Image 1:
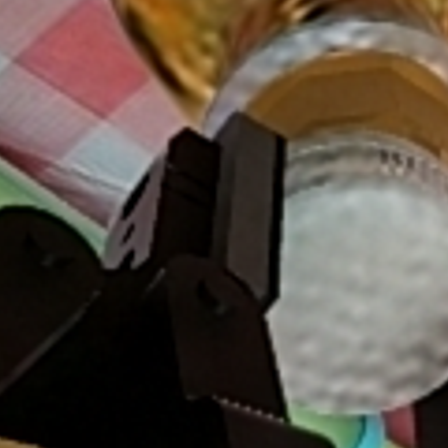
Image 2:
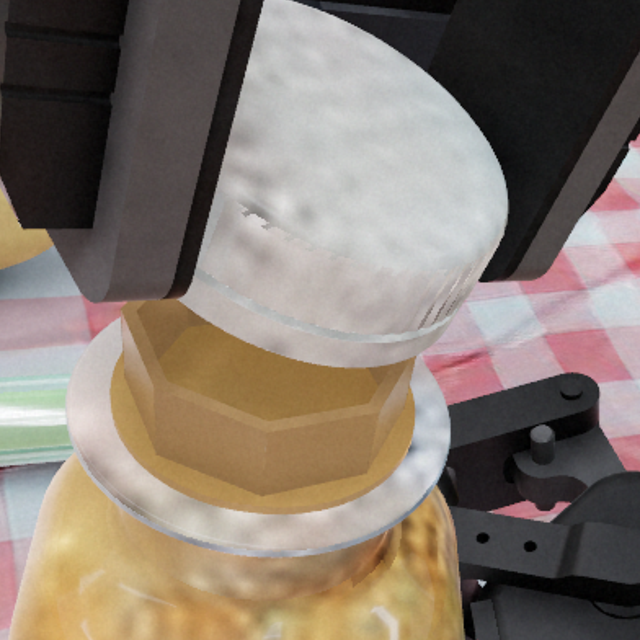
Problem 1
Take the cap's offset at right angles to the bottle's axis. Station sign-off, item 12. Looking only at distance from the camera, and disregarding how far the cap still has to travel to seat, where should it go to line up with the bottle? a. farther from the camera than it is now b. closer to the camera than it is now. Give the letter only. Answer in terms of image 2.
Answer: b
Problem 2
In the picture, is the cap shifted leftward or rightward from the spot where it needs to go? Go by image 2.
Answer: It's shifted rightward.
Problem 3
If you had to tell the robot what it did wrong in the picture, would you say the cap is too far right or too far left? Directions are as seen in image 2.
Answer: I'd say it's too far right.
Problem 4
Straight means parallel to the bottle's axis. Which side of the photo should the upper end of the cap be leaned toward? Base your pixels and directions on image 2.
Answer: The left.
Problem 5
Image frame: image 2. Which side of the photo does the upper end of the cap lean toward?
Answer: The right.
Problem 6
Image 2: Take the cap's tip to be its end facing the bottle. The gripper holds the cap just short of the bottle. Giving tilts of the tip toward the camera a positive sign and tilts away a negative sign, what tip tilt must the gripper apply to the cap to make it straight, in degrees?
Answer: +4°
